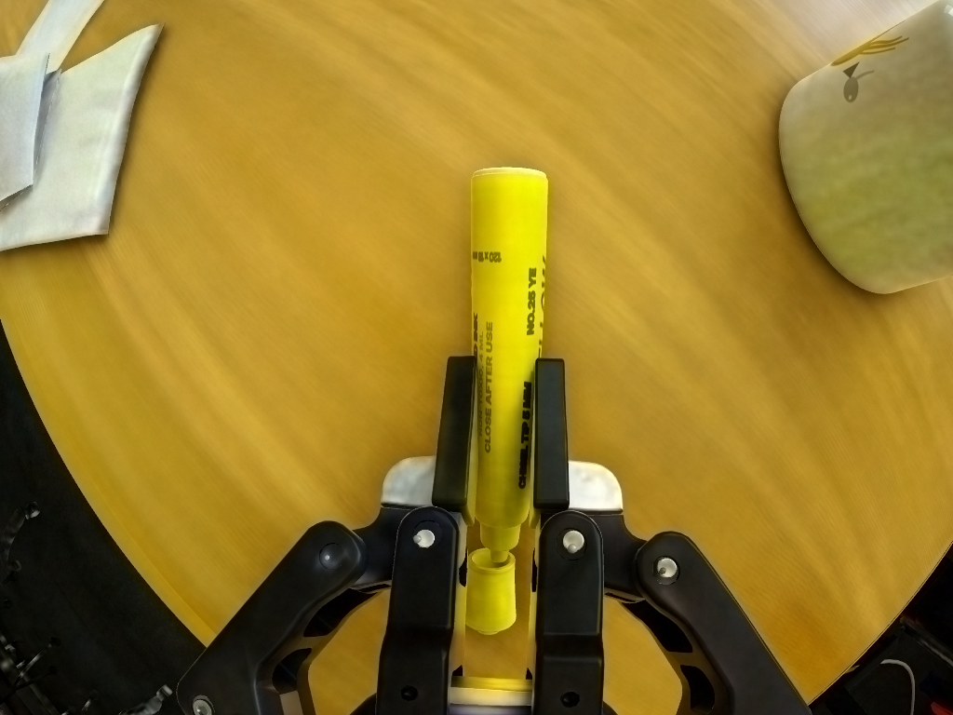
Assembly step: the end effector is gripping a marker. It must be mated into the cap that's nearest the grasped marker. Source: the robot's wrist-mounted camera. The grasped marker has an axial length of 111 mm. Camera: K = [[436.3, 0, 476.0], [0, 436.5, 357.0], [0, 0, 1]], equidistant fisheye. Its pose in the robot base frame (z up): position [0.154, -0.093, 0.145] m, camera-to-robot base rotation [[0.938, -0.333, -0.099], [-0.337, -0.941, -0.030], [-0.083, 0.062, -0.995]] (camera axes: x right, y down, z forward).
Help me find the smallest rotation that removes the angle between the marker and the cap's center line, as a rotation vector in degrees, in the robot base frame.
[-10, 4, 0]
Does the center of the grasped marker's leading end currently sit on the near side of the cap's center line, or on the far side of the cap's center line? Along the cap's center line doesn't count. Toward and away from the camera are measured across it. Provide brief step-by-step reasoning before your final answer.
Leading end at [498, 562], cap at [491, 558]
Gap along the axis ≈ 1.7 mm
Pushed straight in, it lands at [498, 566]
Its miss has a component of 8.1 px to the near side
Scale that way ≈ 1.55 px/mm
Offset = 8.1 / 1.55 = 5.2 mm
Final answer: near side
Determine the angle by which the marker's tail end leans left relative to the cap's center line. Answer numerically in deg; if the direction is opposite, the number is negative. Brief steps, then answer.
Leading end at [498, 562]
50 mm back along its center line: [504, 415]
If it were straight, that would be at [505, 405]
The difference has a component of 0.2 px left
At about 3.7 px/mm, that's 0.2 / 3.7 = 0.1 mm
Its tail end leans asin(0.1 / 50) = 0° that way
Final answer: 0
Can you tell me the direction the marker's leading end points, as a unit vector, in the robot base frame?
[-0.36, -0.92, -0.19]
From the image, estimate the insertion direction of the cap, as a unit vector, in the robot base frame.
[-0.36, -0.93, 0.00]
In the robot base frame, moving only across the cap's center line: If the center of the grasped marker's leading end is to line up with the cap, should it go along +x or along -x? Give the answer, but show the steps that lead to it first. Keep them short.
Move right ≈ -2.3 mm, along [0.93, -0.36, -0.02]
Move to the far side ≈ 5.2 mm, along [-0.02, 0.01, -1.00]
x: -2.3 × 0.93 + 5.2 × -0.02 = -2.2 mm
Final answer: -x
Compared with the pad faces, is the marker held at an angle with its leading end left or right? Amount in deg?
left, 1°
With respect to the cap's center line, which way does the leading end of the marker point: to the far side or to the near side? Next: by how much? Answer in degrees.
far side, 11°
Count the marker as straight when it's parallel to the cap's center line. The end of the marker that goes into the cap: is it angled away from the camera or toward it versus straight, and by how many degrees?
Away from the camera, 11°
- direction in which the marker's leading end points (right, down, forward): [-0.01, 0.97, 0.25]
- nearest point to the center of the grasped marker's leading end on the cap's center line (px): [491, 553]
